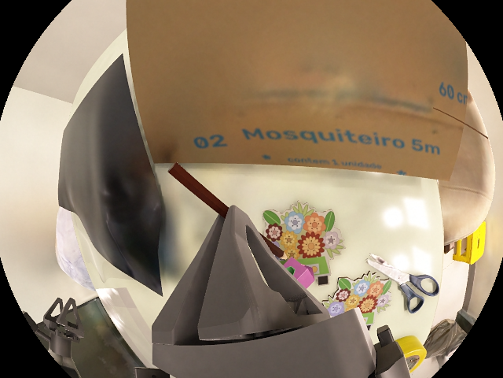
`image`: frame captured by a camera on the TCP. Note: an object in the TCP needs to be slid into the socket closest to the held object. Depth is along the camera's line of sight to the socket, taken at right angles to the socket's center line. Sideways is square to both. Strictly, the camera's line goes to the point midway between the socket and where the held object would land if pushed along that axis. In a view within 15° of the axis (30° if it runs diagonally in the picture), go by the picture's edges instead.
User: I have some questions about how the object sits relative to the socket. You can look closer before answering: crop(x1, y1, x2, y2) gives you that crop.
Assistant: crop(230, 190, 330, 290)
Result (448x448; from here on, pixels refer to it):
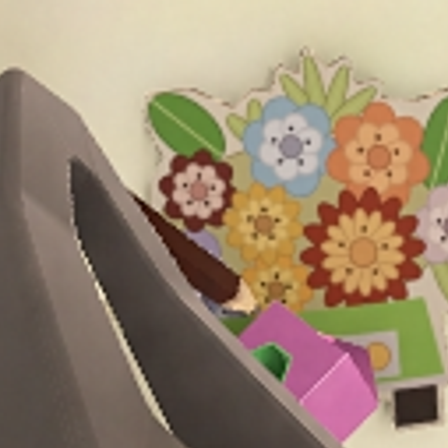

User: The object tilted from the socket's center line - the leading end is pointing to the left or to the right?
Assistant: Right

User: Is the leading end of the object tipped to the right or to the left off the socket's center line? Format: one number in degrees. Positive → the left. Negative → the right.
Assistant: -10.3

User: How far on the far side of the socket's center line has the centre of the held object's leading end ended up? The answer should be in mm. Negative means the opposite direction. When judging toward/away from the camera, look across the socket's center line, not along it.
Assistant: -3

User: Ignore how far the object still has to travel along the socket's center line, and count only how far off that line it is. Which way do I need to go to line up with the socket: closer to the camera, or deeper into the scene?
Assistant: Deeper into the scene.
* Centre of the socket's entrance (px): (263, 368)
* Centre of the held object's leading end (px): (260, 313)
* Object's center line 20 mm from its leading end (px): (208, 275)
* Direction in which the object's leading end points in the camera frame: [0.60, 0.61, 0.52]
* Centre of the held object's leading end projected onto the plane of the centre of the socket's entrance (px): (295, 360)
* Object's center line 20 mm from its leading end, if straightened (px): (222, 259)
